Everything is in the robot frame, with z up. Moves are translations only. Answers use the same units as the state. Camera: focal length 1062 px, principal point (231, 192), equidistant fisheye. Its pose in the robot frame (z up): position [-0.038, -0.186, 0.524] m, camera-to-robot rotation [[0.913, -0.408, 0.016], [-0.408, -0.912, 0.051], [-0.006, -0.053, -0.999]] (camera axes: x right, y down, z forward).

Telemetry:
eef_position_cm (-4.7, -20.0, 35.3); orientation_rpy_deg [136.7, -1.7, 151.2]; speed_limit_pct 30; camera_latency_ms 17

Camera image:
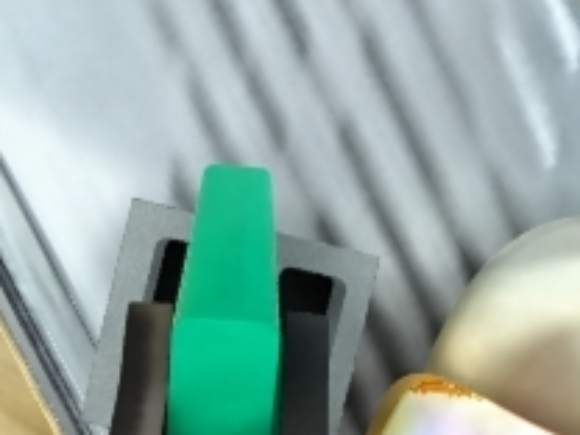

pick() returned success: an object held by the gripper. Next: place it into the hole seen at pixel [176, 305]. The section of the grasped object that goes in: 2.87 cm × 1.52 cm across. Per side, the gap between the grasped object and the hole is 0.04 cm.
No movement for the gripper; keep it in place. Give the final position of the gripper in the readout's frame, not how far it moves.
(-4.7, -20.0, 35.3)

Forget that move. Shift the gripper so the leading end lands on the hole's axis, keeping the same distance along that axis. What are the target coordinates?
(-6.6, -21.1, 35.3)
